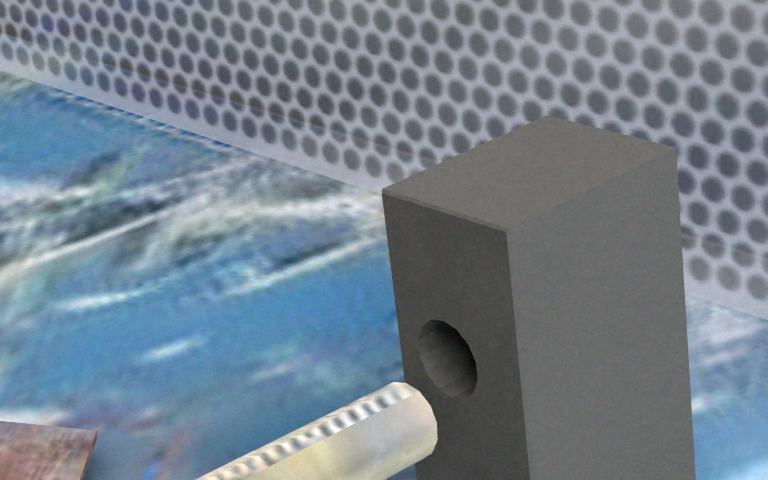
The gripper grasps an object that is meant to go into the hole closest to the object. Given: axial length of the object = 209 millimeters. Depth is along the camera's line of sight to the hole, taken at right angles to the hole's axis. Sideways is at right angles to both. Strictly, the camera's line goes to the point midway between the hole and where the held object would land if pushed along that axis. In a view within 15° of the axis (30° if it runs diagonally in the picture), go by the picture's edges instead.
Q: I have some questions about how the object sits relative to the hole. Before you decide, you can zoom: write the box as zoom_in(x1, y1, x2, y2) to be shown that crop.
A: zoom_in(210, 110, 580, 480)
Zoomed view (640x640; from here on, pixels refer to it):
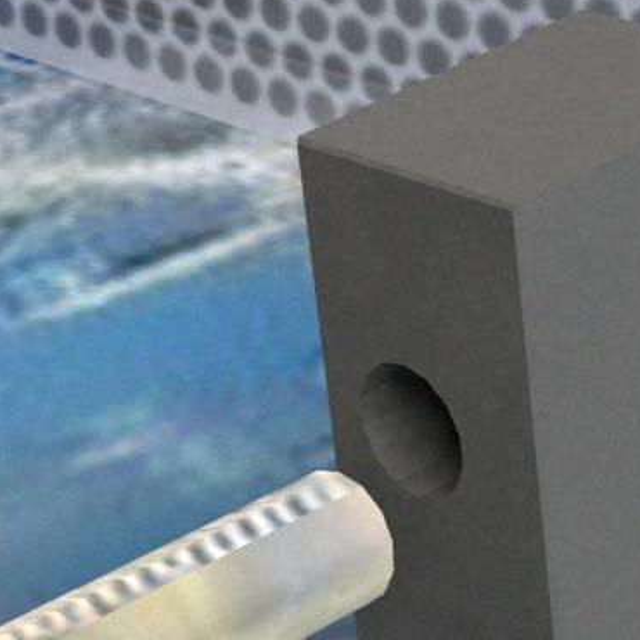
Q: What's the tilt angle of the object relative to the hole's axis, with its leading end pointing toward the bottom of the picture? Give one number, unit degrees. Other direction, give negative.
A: 1
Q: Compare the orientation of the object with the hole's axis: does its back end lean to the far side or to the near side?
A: near side
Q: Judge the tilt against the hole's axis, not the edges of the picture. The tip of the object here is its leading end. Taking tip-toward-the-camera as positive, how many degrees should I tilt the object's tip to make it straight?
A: 9 degrees
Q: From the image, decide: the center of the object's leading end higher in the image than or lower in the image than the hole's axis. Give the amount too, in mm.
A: lower, 7.9 mm
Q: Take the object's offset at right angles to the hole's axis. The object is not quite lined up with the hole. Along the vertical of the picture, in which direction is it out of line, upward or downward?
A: Downward
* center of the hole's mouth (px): [410, 431]
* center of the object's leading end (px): [343, 537]
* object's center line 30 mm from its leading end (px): [181, 619]
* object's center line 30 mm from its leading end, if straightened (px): [165, 633]
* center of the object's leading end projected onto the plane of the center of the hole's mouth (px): [428, 490]
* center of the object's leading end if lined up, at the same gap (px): [324, 477]
